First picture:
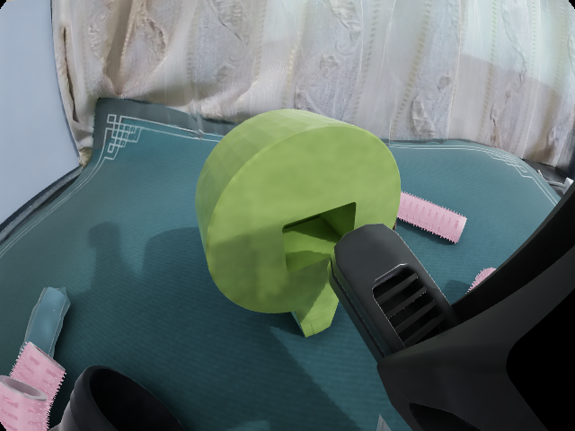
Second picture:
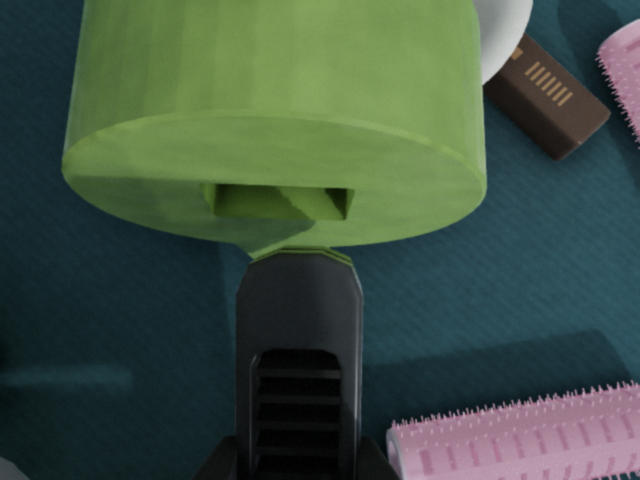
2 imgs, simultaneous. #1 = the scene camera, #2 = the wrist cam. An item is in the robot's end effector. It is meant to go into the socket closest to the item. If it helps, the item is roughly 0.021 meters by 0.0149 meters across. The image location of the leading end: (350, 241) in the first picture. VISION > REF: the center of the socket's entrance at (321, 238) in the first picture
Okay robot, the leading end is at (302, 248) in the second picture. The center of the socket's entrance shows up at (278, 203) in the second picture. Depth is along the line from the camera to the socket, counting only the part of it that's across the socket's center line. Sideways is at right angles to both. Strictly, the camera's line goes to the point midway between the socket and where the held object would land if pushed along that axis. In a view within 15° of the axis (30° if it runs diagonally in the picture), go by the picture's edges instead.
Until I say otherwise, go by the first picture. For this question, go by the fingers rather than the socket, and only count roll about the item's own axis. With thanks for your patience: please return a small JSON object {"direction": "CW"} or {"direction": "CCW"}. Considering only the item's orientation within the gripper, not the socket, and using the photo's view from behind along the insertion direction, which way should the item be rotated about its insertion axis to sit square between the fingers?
{"direction": "CW"}

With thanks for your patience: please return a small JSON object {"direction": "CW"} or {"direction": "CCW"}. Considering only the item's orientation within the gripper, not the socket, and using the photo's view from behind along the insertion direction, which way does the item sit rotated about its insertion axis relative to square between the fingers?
{"direction": "CCW"}

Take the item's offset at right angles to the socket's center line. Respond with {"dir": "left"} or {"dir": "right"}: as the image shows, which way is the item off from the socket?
{"dir": "right"}

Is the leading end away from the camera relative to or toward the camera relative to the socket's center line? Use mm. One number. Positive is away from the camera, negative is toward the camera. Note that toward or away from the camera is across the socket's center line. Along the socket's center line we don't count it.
0

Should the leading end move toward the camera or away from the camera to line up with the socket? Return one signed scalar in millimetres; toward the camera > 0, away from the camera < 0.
0

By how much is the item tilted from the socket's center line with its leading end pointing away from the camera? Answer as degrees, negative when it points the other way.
-16

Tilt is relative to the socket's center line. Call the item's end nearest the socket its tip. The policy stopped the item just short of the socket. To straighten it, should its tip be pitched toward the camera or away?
Its tip should be pitched away from the camera.

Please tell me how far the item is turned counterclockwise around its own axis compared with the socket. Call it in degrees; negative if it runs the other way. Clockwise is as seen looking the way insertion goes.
4

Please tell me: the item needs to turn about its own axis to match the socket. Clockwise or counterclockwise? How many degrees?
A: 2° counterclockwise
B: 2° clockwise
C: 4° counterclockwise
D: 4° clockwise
D
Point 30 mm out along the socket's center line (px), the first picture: (380, 303)
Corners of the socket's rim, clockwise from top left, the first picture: (281, 225), (356, 201), (351, 247), (287, 273)
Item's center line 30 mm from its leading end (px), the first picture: (407, 326)
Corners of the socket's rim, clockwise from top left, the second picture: (197, 182), (356, 188), (345, 220), (214, 216)
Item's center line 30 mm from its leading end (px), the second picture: (300, 415)
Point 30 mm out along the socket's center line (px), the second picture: (271, 371)
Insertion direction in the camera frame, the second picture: [0.03, -0.97, 0.23]
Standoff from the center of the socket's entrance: 9 mm
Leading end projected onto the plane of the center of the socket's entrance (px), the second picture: (304, 199)
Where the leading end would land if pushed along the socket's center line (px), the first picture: (334, 225)
